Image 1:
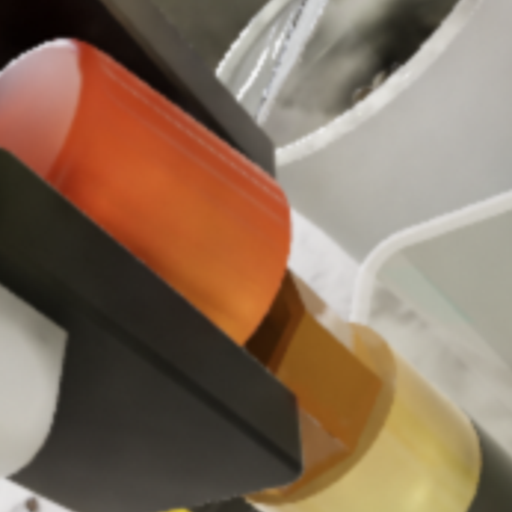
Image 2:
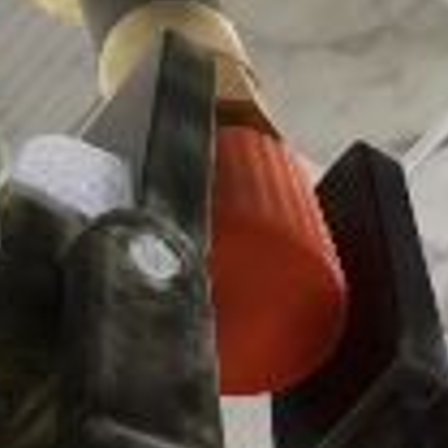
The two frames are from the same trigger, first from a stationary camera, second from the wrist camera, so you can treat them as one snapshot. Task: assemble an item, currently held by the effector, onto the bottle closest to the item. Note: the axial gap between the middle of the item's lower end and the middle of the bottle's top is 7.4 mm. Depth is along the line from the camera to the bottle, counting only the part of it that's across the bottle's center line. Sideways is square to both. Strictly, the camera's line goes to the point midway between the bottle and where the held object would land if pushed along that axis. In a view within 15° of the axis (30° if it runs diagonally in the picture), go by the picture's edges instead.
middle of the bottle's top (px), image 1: [220, 344]
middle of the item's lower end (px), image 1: [183, 281]
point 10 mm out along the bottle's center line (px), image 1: [146, 281]
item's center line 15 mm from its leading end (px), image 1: [61, 189]
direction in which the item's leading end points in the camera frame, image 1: [0.70, 0.48, 0.53]
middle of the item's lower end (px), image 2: [221, 209]
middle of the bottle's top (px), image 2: [209, 159]
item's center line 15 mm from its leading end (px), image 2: [230, 289]
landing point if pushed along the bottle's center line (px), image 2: [209, 173]
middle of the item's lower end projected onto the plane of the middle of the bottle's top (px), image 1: [236, 328]
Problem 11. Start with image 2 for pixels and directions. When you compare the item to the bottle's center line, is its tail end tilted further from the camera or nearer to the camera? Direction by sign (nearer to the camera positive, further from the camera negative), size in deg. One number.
+5.5
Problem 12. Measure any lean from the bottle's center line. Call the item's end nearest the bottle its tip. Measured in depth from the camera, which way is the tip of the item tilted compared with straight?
Away from the camera
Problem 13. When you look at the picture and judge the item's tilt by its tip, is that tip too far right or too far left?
The tip is too far right.
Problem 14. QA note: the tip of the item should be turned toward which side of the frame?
Left
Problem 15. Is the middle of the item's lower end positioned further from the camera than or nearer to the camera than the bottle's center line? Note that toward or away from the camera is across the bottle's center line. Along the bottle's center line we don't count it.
further
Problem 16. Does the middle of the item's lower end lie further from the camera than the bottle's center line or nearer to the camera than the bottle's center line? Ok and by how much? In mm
2.0 mm further
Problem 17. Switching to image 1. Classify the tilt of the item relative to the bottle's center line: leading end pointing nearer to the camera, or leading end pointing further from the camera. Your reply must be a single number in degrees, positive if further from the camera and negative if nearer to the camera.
+8.5
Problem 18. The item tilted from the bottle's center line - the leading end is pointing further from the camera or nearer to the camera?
further
